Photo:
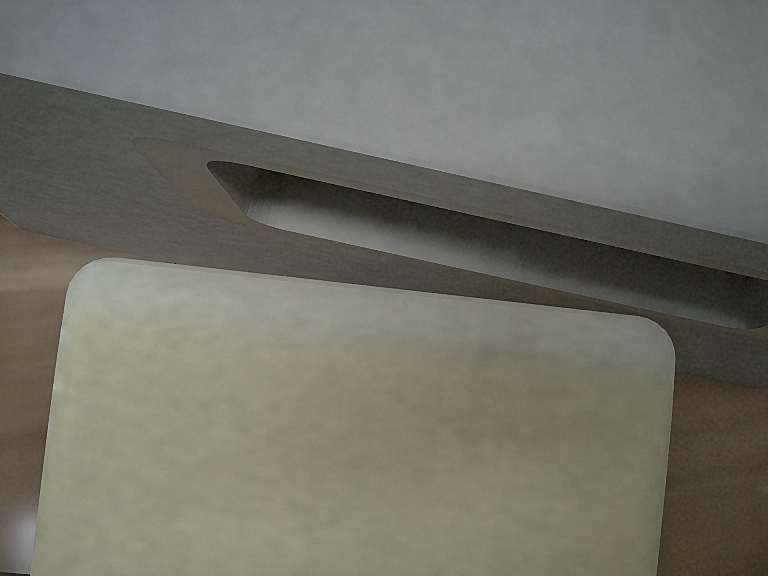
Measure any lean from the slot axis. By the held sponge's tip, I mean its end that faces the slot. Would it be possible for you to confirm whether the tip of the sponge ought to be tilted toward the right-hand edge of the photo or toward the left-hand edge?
It ought to be tilted toward the right-hand edge.

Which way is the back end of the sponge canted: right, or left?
It's canted right.

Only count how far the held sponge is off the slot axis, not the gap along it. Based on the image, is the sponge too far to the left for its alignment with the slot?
Yes

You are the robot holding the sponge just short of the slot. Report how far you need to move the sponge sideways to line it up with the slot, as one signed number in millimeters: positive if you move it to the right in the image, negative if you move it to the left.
+13.6 mm

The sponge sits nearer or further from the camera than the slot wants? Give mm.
Nearer, 1.0 mm.

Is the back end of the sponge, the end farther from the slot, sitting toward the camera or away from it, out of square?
Away from it

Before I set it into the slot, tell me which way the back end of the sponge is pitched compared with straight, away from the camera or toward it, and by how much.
Away from the camera by 12°

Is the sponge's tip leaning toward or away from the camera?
It's leaning toward the camera.
